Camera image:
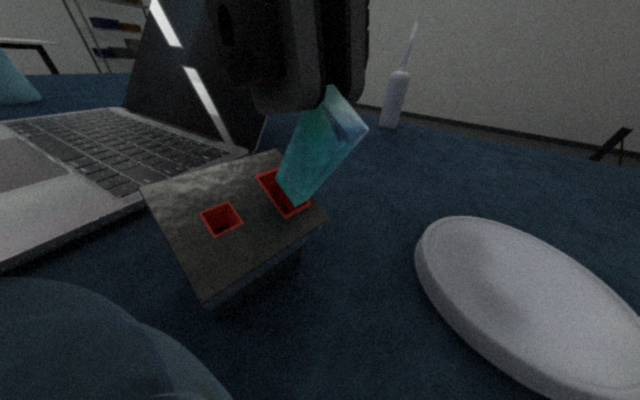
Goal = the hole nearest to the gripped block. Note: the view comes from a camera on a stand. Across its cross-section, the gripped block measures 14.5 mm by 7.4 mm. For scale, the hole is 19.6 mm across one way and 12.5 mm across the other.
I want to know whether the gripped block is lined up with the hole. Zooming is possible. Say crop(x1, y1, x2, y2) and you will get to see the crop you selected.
crop(180, 60, 410, 290)
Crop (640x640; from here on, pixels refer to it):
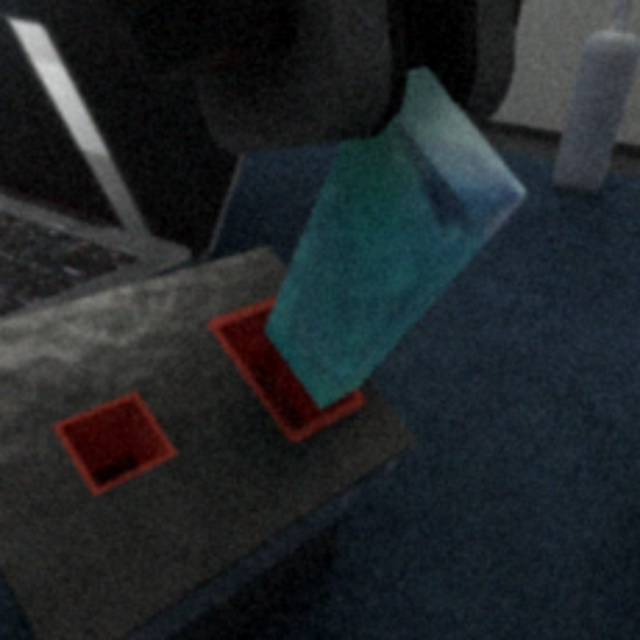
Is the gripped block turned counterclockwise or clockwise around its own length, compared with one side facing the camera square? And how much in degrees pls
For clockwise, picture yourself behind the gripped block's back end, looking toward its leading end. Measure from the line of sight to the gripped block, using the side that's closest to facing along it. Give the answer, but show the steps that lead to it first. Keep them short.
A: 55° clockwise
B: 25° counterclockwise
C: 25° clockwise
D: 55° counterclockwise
Across its leading end, its midline runs from (282, 320) to (340, 399)
Square to the camera, that would run from (267, 332) to (353, 385)
So it's rolled about 25° clockwise
=> C
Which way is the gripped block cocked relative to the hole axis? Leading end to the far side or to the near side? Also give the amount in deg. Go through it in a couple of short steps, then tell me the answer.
Leading end at (311, 359)
30 mm back along its center line: (392, 230)
If it were straight, that would be at (389, 203)
The difference has a component of 20.3 px to the near side
At about 6.19 px/mm, that's 20.3 / 6.19 = 3.3 mm
Its back end leans asin(3.3 / 30) = 6° that way, so its leading end points to the far side
=> far side, 6°
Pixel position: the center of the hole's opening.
(288, 362)
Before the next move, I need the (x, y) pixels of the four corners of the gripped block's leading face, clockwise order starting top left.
(261, 330), (302, 310), (358, 387), (320, 411)
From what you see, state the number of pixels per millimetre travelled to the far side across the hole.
5.4
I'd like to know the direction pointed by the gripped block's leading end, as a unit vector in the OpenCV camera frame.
[-0.39, 0.38, 0.84]
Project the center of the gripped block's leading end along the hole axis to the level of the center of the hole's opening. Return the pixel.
(304, 372)
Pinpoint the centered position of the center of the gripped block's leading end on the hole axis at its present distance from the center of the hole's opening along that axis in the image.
(294, 349)
